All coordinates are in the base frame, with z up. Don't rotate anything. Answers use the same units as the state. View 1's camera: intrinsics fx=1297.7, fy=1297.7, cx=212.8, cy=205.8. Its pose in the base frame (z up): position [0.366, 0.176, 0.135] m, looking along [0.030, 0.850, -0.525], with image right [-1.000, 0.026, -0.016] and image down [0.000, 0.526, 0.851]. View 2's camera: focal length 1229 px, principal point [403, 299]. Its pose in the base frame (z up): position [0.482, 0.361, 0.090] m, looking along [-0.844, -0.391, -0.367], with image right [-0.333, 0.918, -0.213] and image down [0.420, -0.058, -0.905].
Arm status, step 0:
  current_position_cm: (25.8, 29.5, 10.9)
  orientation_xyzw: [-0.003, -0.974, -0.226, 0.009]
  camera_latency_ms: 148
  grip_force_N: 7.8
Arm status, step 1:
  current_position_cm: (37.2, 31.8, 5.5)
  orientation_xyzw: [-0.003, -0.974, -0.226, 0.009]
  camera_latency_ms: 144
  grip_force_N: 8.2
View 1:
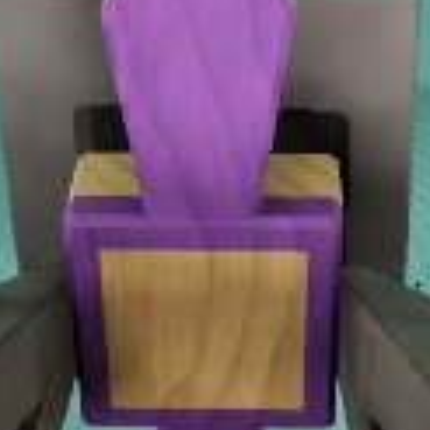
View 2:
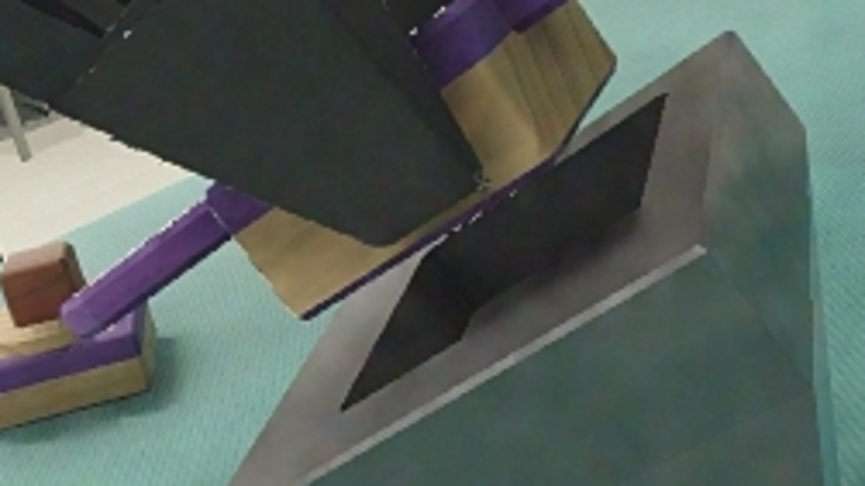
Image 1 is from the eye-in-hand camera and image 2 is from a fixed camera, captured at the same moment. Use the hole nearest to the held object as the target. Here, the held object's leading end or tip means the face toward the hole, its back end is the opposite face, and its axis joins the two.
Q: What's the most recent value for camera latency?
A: 144 ms
